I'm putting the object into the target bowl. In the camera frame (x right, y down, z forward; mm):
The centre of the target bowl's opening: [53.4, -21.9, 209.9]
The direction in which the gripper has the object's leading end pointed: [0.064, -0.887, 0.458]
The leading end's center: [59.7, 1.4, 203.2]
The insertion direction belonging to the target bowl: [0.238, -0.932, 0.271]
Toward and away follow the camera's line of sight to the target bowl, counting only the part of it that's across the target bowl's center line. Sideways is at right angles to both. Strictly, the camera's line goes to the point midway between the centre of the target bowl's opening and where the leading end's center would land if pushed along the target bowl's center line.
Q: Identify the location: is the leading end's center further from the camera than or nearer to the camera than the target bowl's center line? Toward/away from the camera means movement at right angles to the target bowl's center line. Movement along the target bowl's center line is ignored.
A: Further
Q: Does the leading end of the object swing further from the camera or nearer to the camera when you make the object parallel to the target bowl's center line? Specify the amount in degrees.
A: 9° nearer
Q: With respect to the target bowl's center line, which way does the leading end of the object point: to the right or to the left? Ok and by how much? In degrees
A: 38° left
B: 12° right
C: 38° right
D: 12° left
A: D
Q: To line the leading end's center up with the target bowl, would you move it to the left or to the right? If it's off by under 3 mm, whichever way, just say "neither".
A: Left
